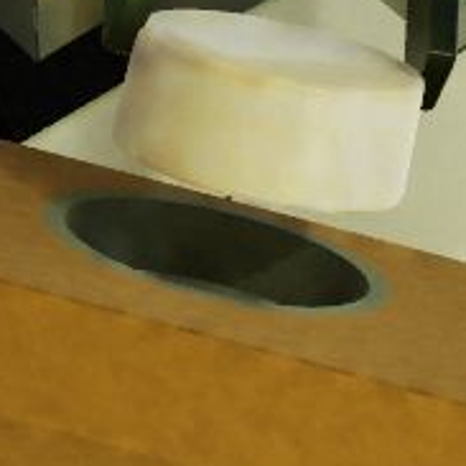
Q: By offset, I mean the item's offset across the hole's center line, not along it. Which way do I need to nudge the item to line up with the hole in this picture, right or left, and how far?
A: Left, 3.8 mm
